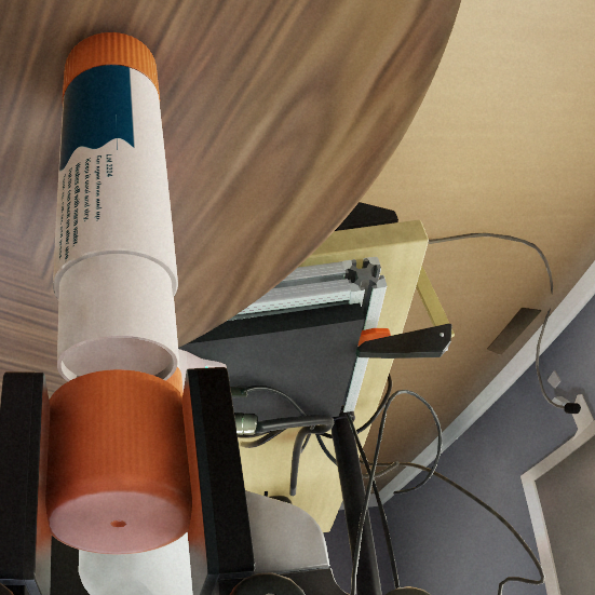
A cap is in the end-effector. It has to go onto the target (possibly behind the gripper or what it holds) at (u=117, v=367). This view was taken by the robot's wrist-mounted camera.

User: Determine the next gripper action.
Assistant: Swing the cap's back end 14° farther from the camera, pivoting on its leading end. Move the cap 3.3 mm closer to the camera. Then push it straight on.
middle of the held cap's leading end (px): (116, 415)
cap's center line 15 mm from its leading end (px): (118, 479)
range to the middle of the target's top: 13.1 cm
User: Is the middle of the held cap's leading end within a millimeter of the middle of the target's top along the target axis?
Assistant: no
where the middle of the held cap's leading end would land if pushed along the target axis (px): (115, 374)
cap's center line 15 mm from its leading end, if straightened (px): (118, 487)
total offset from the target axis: 3.3 mm
